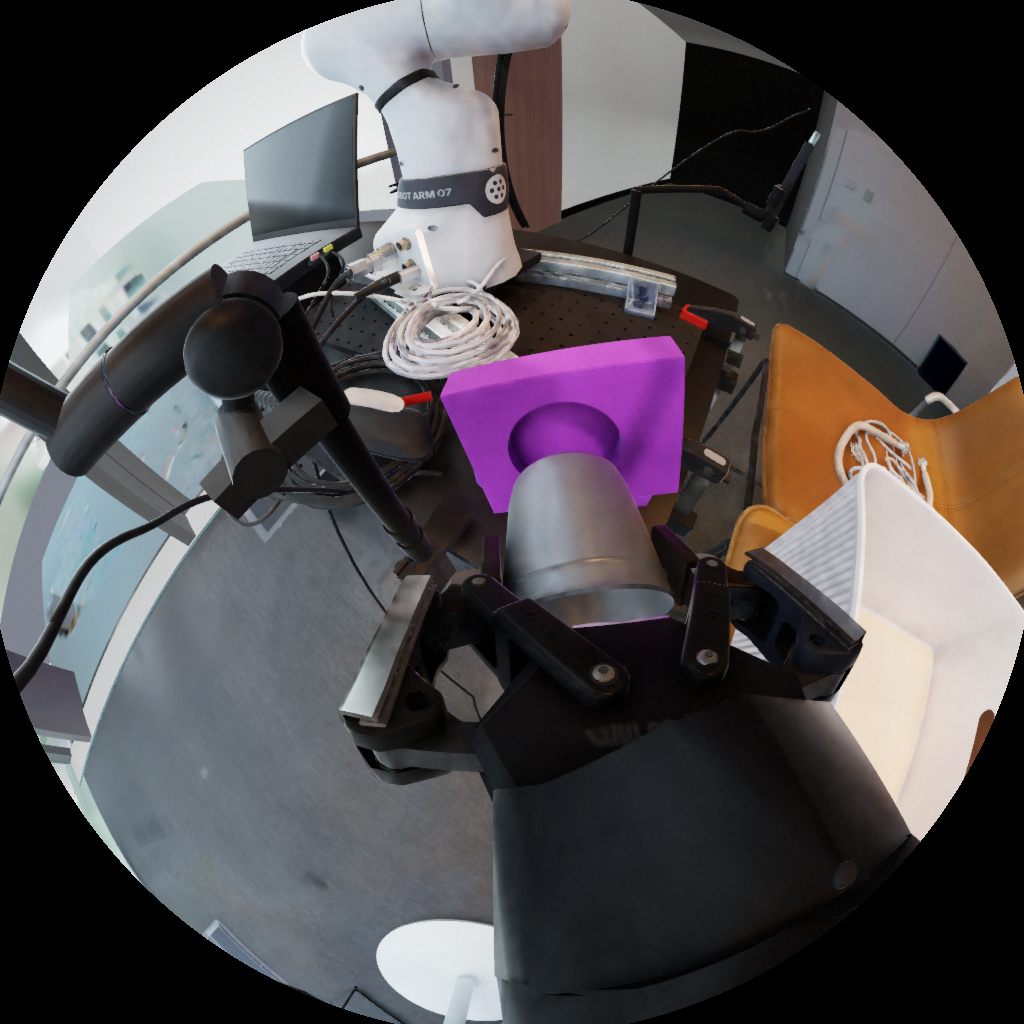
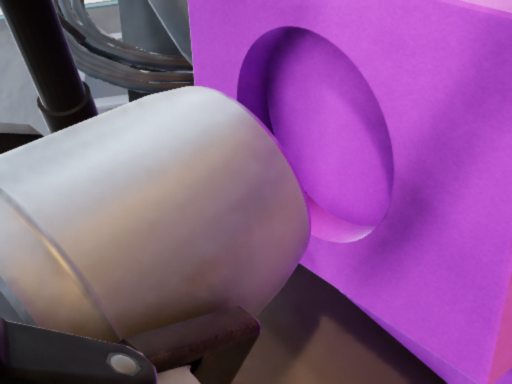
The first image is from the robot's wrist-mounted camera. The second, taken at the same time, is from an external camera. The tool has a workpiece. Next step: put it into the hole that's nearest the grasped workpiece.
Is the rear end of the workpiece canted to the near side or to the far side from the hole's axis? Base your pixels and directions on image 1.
Far side
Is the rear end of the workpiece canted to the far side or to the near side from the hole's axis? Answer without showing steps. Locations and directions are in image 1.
Far side
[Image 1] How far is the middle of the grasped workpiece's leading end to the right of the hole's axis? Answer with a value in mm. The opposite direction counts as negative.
0.1
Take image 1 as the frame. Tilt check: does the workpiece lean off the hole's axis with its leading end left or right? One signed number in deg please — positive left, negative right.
7
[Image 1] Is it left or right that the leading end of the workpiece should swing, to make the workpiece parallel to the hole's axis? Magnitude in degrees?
Right, 7°
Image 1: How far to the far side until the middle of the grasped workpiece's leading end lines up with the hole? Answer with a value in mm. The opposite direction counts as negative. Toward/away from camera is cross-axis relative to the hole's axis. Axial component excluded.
-3.0
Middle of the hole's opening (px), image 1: (565, 450)
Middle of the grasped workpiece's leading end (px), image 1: (566, 487)
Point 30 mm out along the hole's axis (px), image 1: (566, 487)
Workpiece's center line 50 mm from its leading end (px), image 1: (581, 574)
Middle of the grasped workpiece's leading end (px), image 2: (234, 178)
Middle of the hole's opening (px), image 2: (306, 138)
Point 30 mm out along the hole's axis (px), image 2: (224, 173)
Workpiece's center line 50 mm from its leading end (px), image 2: (84, 283)
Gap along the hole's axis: 26.7 mm
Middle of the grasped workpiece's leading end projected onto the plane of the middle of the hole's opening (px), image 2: (305, 147)
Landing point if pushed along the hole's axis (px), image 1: (565, 454)
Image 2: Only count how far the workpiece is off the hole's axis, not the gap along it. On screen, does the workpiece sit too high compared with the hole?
No
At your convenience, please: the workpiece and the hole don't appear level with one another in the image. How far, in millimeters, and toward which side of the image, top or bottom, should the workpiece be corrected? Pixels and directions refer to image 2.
Toward the top, 2.2 mm
